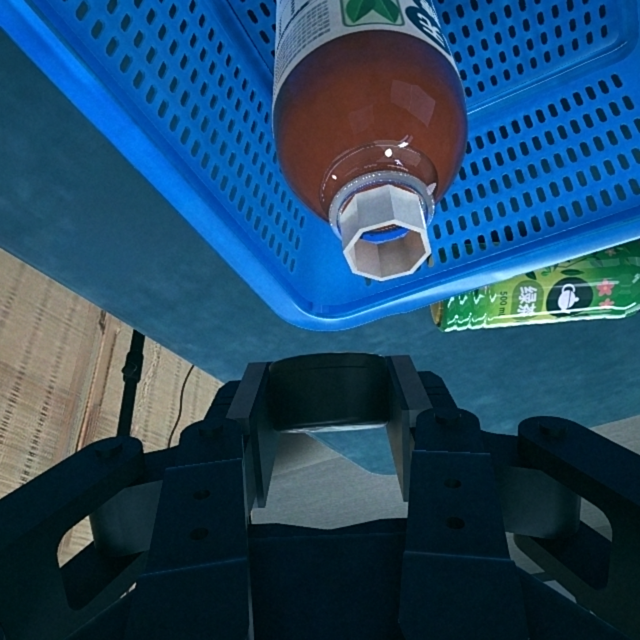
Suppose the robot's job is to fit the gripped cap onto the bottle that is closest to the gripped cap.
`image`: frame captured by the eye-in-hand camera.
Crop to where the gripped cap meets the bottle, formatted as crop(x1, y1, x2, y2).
crop(130, 120, 520, 510)
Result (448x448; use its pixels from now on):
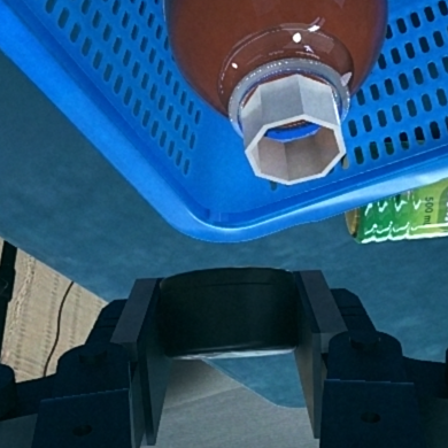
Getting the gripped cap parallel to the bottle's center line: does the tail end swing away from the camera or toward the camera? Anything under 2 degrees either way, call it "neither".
toward
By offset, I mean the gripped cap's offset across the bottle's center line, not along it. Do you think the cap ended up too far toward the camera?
No
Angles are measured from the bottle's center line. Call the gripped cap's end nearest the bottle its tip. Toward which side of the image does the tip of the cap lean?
Right
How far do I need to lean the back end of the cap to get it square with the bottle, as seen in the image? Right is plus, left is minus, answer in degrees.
2°
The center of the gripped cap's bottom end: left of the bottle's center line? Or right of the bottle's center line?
left
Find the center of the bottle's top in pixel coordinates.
(295, 152)
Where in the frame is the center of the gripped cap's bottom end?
(227, 278)
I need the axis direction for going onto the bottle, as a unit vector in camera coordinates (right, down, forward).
[-0.04, -0.81, 0.59]
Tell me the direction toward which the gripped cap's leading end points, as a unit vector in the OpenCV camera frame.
[-0.05, -0.97, 0.24]
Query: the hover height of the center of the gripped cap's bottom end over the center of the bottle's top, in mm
32 mm
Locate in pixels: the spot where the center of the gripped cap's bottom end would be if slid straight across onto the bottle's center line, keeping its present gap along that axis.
(311, 258)
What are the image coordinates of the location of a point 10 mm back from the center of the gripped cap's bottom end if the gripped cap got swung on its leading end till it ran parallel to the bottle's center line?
(229, 317)
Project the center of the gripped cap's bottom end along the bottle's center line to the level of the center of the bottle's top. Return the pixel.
(221, 173)
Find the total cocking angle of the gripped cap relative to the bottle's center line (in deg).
22 degrees
